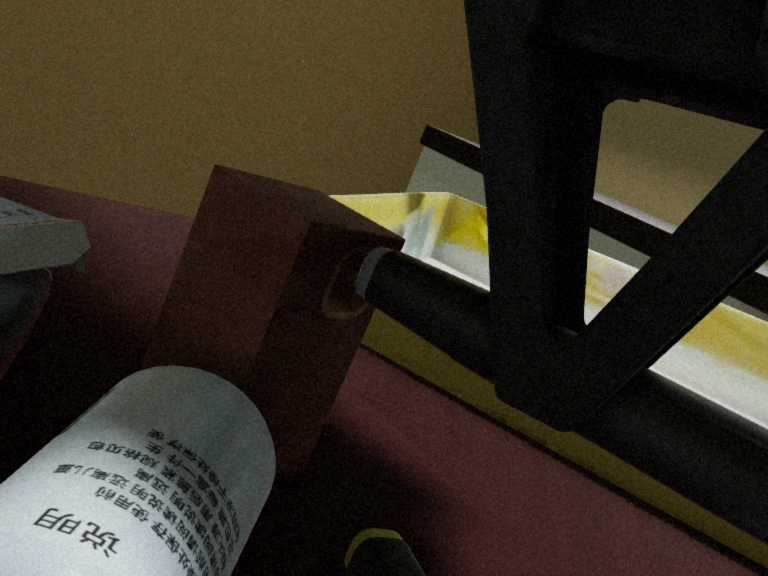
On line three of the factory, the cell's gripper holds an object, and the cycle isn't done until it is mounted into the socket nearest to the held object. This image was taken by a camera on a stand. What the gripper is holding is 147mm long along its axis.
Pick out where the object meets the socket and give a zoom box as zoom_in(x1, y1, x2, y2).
zoom_in(300, 150, 520, 370)
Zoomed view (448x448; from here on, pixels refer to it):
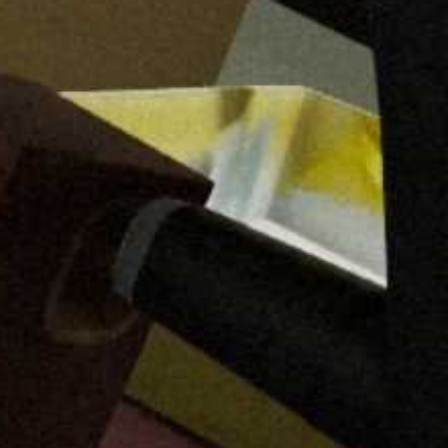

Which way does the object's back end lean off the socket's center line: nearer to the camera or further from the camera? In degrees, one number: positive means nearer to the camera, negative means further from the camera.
-5

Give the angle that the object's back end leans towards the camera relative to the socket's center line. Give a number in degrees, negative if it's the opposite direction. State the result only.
-5

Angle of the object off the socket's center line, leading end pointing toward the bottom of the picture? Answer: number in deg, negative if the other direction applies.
+3

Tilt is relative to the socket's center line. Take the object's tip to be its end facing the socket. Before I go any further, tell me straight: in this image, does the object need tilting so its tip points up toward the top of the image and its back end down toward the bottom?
Yes

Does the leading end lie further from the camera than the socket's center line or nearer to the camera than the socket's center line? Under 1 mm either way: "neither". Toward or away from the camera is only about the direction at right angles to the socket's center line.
Nearer

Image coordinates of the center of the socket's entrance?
(111, 271)

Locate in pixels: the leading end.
(147, 244)

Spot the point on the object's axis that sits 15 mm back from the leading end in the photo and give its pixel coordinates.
(266, 309)

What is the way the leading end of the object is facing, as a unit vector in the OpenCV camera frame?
[-0.78, -0.43, 0.45]

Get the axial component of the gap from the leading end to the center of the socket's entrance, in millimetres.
3.0

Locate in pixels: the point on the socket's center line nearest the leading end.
(132, 285)

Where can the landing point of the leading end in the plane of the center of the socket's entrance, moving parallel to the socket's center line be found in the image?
(126, 231)
